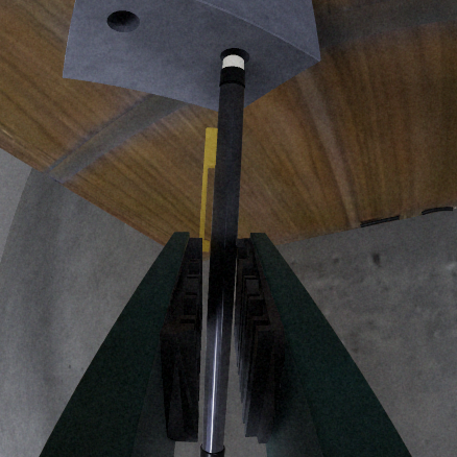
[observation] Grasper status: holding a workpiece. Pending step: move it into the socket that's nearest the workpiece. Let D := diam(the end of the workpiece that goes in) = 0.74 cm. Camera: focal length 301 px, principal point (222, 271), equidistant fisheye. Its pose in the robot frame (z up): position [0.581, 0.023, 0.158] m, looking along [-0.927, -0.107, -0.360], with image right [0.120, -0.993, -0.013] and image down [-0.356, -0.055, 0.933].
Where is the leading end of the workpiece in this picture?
(233, 59)
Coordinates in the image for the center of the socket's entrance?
(234, 57)
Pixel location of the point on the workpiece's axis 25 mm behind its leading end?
(229, 132)
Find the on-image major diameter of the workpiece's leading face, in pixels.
21
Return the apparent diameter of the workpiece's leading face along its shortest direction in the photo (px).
11
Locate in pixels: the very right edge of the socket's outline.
(249, 57)
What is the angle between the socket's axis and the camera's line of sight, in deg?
50
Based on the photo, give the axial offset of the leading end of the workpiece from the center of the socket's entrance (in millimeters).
2.2
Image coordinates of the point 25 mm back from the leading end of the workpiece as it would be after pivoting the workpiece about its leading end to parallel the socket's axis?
(230, 129)
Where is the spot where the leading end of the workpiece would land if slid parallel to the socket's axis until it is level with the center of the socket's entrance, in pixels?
(233, 53)
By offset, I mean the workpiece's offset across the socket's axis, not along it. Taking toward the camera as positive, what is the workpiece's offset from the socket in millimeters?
1.6 mm
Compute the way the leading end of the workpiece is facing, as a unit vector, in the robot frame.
[0.46, 0.01, -0.89]
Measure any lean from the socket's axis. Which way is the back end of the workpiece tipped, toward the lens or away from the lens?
Away from the lens
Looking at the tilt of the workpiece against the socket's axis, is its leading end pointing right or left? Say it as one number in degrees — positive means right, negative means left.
+1
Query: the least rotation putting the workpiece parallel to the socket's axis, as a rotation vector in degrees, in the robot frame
[0, 6, 0]
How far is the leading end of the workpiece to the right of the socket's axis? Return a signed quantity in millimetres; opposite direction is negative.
-0.3
